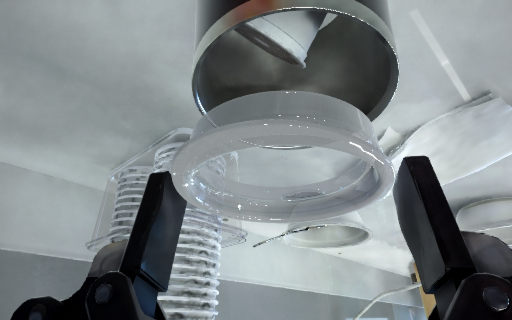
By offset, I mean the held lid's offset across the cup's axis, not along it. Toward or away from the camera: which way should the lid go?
Toward the camera
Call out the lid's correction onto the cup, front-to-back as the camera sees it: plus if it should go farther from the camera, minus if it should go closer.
-10.6 mm
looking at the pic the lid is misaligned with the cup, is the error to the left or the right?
to the left
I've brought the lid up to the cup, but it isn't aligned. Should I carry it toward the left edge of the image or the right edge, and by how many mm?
The right edge, 4.9 mm
